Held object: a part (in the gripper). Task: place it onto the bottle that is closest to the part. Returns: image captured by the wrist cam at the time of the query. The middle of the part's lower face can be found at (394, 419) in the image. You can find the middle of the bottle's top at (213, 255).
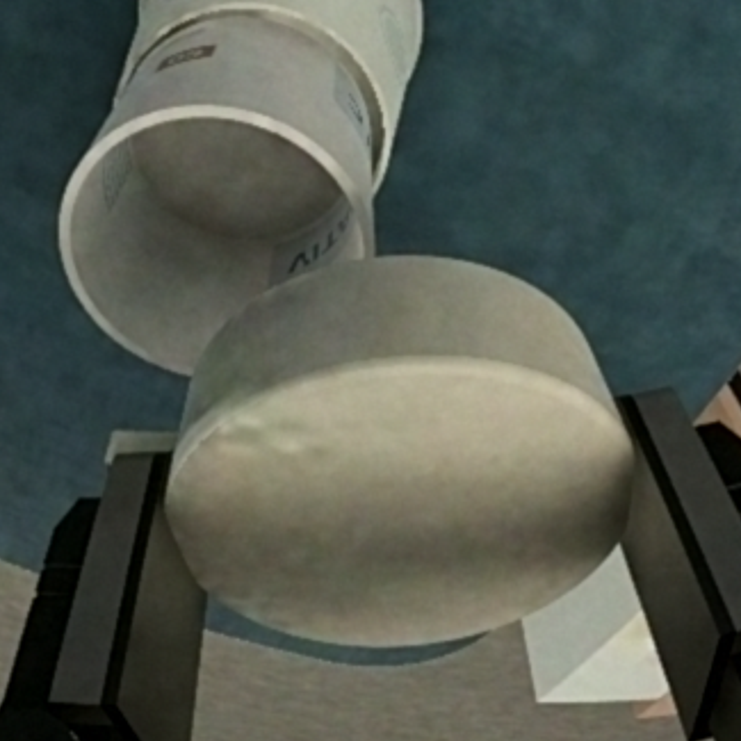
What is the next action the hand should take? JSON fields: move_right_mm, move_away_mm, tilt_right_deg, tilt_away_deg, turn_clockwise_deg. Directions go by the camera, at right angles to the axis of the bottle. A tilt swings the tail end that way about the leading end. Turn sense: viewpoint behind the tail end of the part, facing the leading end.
{"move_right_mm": -26.7, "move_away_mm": -6.0, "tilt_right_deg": -2, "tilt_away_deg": -4, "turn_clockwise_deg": 0}
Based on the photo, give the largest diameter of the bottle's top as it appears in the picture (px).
321 px
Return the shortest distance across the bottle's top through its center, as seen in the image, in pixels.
270 px
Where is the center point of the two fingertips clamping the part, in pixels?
(402, 501)
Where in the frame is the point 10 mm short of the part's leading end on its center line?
(400, 477)
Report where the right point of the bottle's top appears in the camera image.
(375, 270)
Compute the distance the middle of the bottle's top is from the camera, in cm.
13.3 cm
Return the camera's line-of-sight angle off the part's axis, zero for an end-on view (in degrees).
46°
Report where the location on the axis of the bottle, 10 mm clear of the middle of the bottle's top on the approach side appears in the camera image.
(204, 292)
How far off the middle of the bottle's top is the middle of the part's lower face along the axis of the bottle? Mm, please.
26.7 mm
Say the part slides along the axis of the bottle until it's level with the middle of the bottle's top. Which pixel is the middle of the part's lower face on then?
(386, 303)
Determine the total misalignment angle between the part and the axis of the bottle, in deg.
4°
